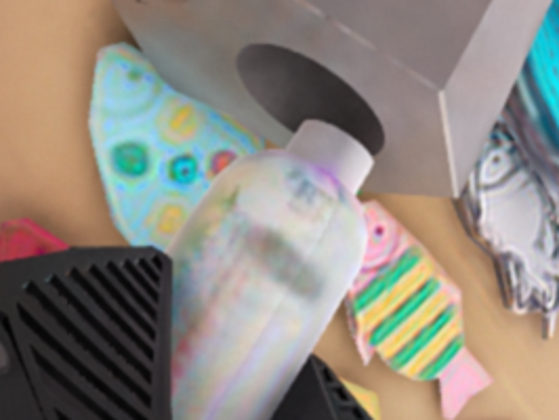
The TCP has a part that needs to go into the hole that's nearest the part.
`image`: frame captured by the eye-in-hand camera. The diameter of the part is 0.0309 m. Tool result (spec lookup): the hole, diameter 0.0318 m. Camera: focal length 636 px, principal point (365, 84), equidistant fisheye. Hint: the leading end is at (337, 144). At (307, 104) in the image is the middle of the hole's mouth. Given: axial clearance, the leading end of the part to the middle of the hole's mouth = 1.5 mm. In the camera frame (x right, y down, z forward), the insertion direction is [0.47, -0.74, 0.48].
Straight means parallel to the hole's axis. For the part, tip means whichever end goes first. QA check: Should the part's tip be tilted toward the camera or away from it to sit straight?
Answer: The tip should be tilted 3° away from the camera.
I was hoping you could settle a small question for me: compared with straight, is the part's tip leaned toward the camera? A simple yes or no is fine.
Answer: Yes
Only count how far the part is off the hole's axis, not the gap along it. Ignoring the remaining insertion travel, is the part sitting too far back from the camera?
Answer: Yes.
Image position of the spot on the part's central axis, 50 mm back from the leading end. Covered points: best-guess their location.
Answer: (192, 372)
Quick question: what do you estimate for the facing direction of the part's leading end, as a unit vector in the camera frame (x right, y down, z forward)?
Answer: [0.49, -0.76, 0.44]
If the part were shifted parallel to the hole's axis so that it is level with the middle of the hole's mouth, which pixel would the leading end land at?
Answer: (341, 138)
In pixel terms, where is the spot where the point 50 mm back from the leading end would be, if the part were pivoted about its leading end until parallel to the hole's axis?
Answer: (192, 373)
